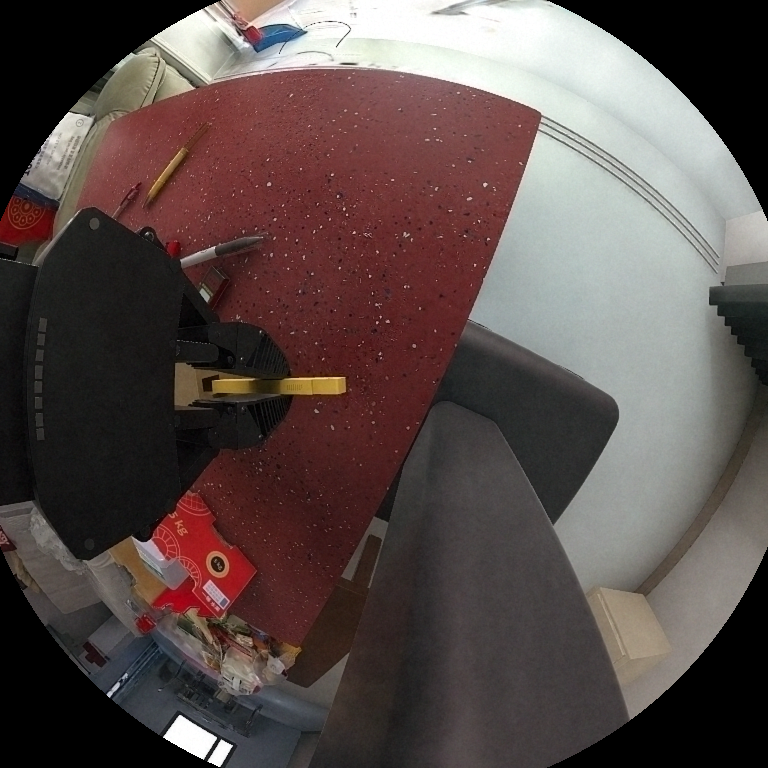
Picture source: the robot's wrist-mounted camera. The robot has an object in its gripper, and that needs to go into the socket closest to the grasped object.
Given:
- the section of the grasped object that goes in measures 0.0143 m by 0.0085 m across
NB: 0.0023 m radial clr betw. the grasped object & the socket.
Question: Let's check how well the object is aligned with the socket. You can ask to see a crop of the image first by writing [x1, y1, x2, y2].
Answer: [160, 340, 280, 460]
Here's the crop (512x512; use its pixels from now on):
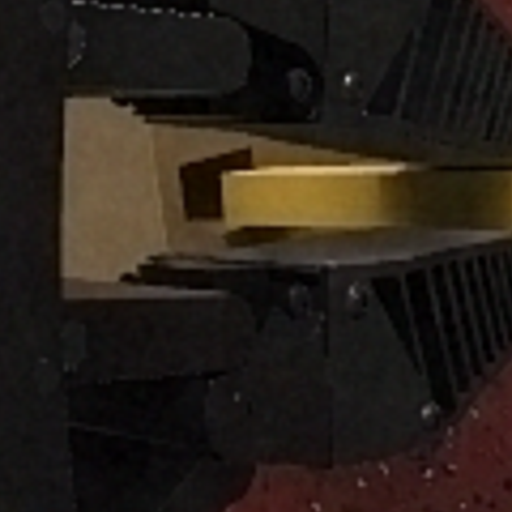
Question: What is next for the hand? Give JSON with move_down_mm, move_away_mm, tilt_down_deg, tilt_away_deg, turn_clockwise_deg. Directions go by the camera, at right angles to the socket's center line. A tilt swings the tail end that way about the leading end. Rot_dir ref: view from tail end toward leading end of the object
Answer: {"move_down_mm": -0.4, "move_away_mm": -6.3, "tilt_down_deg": -1, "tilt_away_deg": 6, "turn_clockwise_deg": -5}
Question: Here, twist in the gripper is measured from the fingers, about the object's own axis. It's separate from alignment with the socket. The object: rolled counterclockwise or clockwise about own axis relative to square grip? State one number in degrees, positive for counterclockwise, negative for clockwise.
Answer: 7
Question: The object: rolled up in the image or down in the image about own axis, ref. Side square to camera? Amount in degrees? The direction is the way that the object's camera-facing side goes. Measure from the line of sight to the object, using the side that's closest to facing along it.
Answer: 6° down
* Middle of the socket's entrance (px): (220, 193)
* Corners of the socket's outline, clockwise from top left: (177, 165), (251, 146), (261, 220), (189, 244)
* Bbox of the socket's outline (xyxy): [177, 146, 261, 244]
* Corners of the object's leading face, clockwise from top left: (218, 174), (277, 167), (280, 214), (222, 224)
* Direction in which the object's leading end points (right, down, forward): [-0.96, 0.00, 0.28]
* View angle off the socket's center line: 45°
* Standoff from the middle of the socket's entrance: 1.4 mm
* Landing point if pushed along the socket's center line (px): (245, 195)
